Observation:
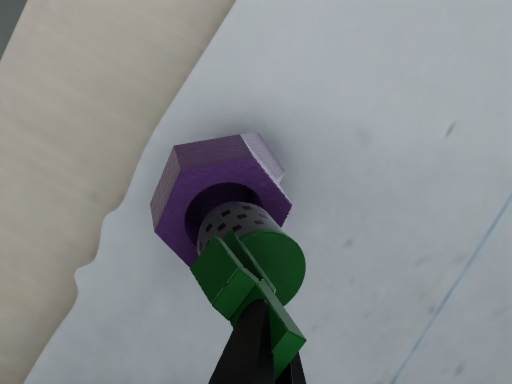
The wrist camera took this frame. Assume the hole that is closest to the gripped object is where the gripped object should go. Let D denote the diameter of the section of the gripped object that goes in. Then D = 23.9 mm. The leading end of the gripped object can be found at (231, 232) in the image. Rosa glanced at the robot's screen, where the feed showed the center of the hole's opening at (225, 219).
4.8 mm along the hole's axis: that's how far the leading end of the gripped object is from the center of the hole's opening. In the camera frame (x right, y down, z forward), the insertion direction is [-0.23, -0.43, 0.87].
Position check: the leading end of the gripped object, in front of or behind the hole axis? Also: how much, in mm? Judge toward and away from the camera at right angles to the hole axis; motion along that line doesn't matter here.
2.0 mm behind
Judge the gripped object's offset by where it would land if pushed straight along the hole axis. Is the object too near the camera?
No
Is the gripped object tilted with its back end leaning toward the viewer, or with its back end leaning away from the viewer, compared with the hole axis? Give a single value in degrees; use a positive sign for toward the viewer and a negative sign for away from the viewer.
2
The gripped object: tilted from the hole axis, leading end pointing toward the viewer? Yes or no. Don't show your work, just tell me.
no
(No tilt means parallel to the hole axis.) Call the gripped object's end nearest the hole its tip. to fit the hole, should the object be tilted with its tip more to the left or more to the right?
right
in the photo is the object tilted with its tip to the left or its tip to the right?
left
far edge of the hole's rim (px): (237, 251)
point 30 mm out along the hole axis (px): (246, 273)
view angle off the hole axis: 30 degrees
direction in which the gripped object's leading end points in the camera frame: [-0.33, -0.36, 0.88]
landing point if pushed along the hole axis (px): (228, 224)
